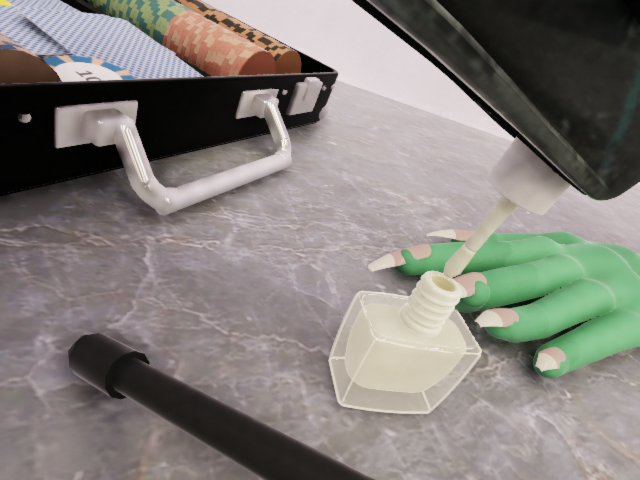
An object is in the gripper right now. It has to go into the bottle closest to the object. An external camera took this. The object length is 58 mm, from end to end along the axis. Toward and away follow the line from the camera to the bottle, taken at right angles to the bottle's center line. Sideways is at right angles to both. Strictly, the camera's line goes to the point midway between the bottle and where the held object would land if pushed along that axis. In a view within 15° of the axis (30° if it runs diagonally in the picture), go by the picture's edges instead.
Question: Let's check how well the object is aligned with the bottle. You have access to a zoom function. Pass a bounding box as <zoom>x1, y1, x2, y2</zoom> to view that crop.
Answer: <zoom>370, 160, 540, 330</zoom>
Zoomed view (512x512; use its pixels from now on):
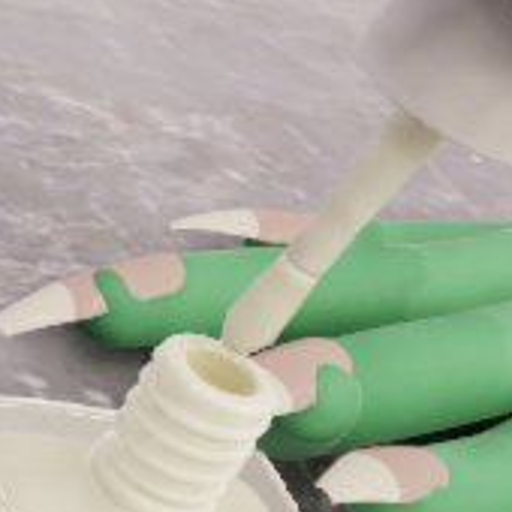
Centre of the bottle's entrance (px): (221, 370)
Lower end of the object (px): (232, 347)
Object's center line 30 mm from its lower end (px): (461, 73)
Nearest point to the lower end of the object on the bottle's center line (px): (234, 351)
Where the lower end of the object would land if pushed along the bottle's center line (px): (219, 366)
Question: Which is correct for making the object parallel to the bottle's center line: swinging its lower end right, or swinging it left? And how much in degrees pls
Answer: Right, 5°
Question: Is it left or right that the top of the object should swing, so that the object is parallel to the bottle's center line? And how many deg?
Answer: Left, 5°
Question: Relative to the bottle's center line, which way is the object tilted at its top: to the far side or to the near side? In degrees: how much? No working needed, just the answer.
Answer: Far side, 3°
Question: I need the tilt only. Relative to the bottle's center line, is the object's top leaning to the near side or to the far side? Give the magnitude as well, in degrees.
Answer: Far side, 3°
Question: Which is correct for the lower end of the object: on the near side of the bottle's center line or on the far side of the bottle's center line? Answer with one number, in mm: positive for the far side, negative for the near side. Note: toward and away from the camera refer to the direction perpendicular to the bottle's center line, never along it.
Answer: 0.4
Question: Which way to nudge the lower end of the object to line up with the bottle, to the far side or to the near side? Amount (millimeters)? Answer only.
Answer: Near side, 0.4 mm
